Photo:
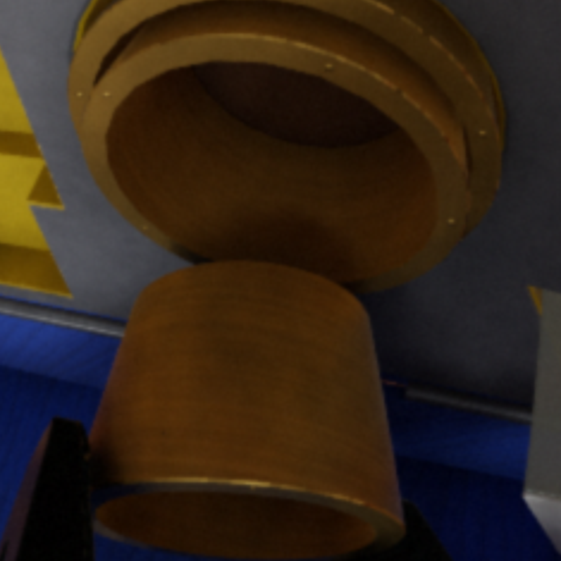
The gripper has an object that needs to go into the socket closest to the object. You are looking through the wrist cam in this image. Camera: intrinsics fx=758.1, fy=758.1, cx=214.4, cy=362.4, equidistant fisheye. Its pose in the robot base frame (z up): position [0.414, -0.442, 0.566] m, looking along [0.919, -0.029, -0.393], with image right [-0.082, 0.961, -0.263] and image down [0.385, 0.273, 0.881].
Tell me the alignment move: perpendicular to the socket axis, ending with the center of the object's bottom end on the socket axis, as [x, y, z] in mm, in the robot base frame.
[-19.8, -2.6, 0.0]
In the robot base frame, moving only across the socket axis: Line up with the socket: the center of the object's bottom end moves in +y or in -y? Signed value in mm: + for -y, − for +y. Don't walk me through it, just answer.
3
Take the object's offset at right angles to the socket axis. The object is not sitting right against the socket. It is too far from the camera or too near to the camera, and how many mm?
Too far from the camera, by 20 mm.
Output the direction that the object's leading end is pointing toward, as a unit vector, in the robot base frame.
[0.05, -0.18, -0.98]
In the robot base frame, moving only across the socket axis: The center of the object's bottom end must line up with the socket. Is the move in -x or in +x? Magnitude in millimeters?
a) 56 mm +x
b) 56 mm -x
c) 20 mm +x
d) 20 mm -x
d
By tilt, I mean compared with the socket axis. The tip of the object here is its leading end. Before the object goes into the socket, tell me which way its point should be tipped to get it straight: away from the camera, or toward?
Toward
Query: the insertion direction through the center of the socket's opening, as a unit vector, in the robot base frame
[0.00, 0.00, -1.00]
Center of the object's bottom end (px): (250, 324)
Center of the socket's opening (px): (268, 189)
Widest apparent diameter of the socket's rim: 340 px
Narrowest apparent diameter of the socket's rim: 206 px
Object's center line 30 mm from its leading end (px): (235, 530)
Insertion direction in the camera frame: [0.26, -0.88, 0.39]
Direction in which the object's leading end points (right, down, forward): [0.09, -0.90, 0.43]
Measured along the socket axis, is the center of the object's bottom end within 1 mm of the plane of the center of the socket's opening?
No
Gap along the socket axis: 9 mm
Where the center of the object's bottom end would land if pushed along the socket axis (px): (265, 271)
